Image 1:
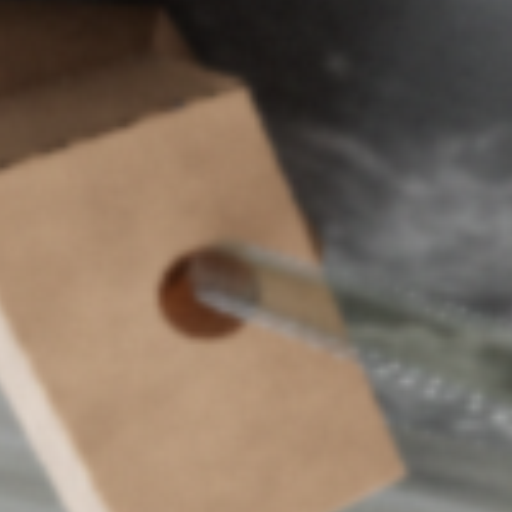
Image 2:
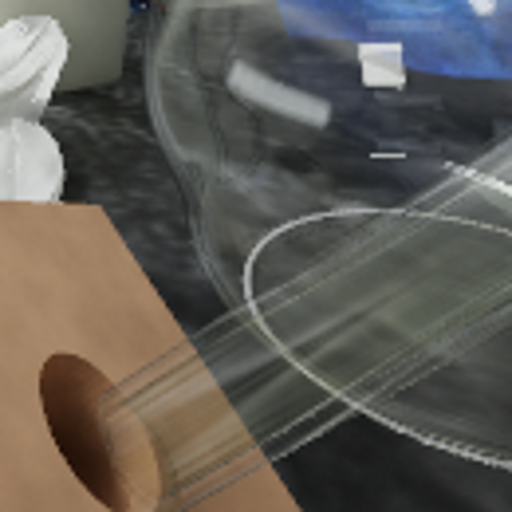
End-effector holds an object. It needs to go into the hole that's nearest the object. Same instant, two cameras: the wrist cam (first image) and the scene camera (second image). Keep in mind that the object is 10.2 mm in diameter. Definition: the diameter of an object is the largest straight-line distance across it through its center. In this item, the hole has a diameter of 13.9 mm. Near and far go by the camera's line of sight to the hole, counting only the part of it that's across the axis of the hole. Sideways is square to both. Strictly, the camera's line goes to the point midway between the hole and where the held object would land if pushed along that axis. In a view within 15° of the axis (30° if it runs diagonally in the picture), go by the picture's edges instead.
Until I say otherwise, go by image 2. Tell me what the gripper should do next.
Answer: Tilt the object's back end 3.1° up in the image and 2.9° toward the camera, pivoting on its leading end. Shift the object 3.0 mm up in the image and 2.0 mm toward the camera. Then guide it straight in.
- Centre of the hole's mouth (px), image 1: (210,293)
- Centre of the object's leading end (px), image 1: (224,273)
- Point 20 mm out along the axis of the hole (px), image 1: (261,324)
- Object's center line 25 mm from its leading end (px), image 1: (294,297)
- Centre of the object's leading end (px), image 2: (137,452)
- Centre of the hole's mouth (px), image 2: (99,429)
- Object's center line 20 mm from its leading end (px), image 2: (324,338)
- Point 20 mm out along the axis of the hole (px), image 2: (267,303)
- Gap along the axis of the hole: 0.9 mm
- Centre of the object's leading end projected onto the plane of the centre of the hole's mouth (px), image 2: (130,457)
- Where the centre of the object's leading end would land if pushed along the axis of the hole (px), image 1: (222,271)
